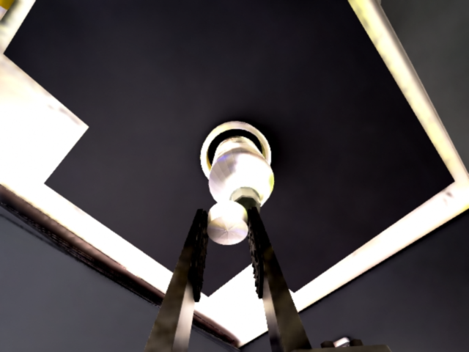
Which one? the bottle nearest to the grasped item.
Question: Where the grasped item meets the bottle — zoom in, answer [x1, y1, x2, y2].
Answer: [160, 140, 290, 270]
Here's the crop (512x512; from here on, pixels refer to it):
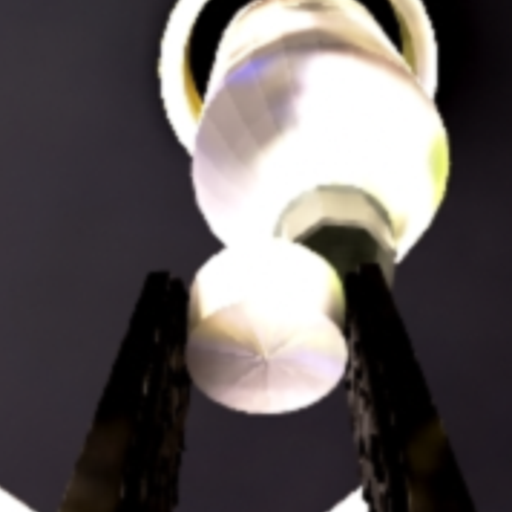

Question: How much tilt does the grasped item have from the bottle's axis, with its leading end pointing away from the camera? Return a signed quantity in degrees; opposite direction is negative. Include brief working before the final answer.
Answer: If it were straight, the grasped item would be seen about 31° from end-on
It's seen about 42° from end-on
Its back end leans 42 - 31 = 11° away from the camera, so its leading end points toward the camera
So: -11

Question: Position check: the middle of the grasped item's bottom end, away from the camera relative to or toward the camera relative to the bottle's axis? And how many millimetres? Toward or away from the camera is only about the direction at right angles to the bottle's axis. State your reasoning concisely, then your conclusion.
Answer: Leading end at (267, 292), bottle at (339, 269)
Gap along the axis ≈ 6.0 mm
Pushed straight on, it lands at (267, 276)
Its miss has a component of 0.8 px away from the camera
Scale that way ≈ 4.5 px/mm
Offset = 0.8 / 4.5 = 0.2 mm
So: 0.2 mm away

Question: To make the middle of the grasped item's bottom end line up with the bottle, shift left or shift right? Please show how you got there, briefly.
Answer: Leading end at (267, 292), bottle at (339, 269)
Gap along the axis ≈ 6.0 mm
Pushed straight on, it lands at (267, 276)
Its miss has a component of 73.0 px left
Scale that way ≈ 5.07 px/mm
Offset = 73.0 / 5.07 = 14.4 mm
So: Right
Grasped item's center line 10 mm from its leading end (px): (266, 331)
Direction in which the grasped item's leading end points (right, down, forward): [-0.02, -0.52, 0.85]
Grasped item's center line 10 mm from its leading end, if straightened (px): (267, 322)
